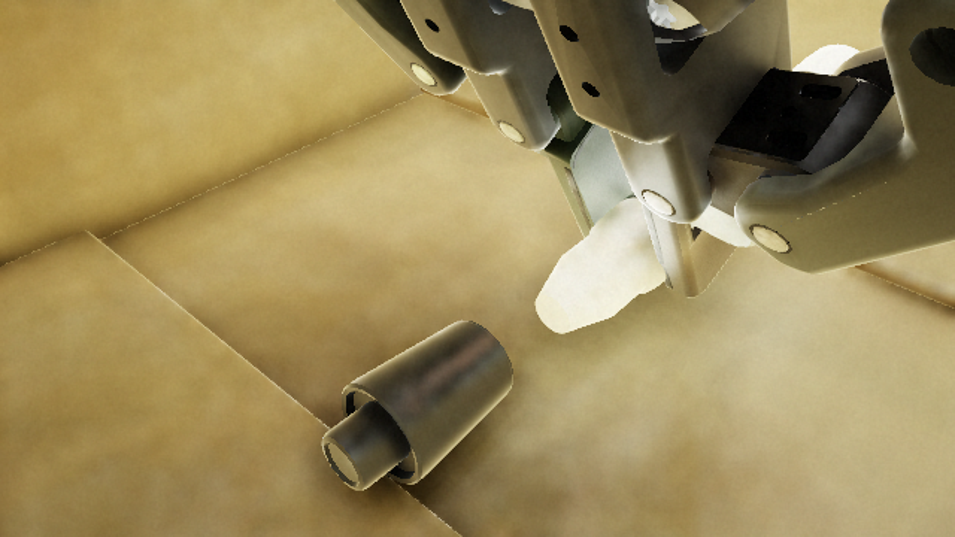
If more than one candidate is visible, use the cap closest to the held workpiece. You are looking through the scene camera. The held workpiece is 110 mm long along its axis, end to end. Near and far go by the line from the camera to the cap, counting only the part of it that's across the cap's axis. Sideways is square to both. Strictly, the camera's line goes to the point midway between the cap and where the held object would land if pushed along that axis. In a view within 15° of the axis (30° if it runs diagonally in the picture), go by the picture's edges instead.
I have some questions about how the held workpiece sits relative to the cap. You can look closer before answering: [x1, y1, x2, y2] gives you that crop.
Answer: [380, 160, 700, 480]
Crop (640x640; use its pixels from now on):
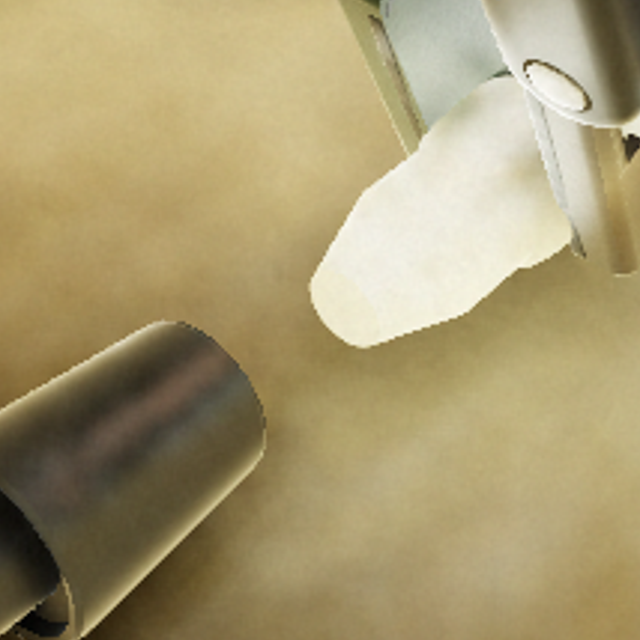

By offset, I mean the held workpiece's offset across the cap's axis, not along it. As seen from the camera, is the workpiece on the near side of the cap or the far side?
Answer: near

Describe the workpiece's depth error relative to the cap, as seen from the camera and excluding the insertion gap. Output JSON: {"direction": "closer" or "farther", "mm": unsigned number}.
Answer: {"direction": "closer", "mm": 3.4}

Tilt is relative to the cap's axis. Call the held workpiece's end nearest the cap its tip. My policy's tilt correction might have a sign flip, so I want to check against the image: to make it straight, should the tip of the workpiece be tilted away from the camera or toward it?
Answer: The tip should be tilted toward the camera.

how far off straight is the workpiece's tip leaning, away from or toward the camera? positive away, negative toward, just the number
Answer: +4°
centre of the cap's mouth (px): [199, 396]
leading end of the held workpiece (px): [344, 309]
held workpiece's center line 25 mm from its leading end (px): [512, 172]
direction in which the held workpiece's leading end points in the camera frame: [-0.70, 0.50, -0.51]

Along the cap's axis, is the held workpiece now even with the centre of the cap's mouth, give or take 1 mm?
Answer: no
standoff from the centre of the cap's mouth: 15.3 mm
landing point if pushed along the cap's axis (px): [228, 399]
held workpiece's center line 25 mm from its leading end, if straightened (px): [505, 184]
